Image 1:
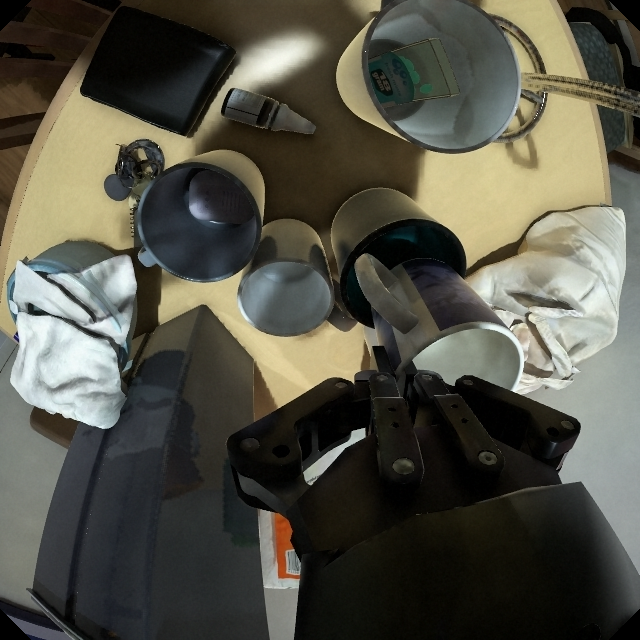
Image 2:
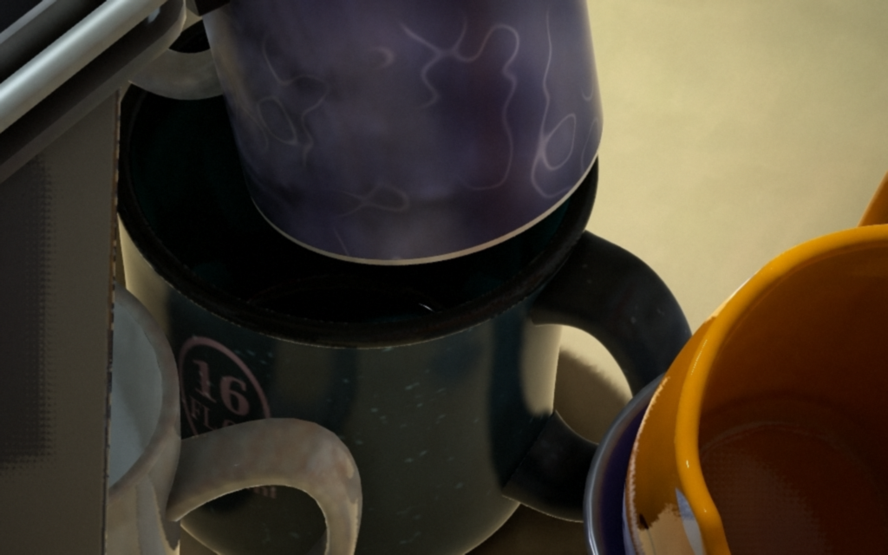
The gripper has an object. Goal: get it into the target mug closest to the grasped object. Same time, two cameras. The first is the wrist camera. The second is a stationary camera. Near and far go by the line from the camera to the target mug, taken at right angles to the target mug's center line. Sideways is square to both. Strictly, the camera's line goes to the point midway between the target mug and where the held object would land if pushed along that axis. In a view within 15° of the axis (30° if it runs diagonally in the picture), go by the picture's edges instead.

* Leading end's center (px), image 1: (419, 304)
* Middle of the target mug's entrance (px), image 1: (407, 283)
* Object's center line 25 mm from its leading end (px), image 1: (427, 320)
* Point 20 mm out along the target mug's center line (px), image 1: (416, 299)
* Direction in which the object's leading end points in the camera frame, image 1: [0.03, -0.51, 0.86]
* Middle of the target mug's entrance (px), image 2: (356, 151)
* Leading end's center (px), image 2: (423, 143)
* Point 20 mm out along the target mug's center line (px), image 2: (358, 84)
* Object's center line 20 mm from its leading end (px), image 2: (408, 68)
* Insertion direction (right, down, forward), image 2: [-0.05, 0.66, 0.75]
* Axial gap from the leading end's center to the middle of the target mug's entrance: 10.2 mm
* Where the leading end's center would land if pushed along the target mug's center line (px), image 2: (421, 177)
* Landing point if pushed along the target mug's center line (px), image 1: (414, 296)
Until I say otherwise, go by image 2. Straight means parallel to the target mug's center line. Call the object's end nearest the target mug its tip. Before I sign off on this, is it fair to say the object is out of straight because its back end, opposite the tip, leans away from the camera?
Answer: Yes
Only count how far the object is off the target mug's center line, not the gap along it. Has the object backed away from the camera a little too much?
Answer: No
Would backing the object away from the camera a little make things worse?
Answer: No
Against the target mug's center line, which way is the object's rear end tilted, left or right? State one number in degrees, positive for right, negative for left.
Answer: -11.5
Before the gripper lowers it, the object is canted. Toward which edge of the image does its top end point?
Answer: Left
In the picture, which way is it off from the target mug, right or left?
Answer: right
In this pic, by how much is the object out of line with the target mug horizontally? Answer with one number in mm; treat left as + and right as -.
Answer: -13.9 mm
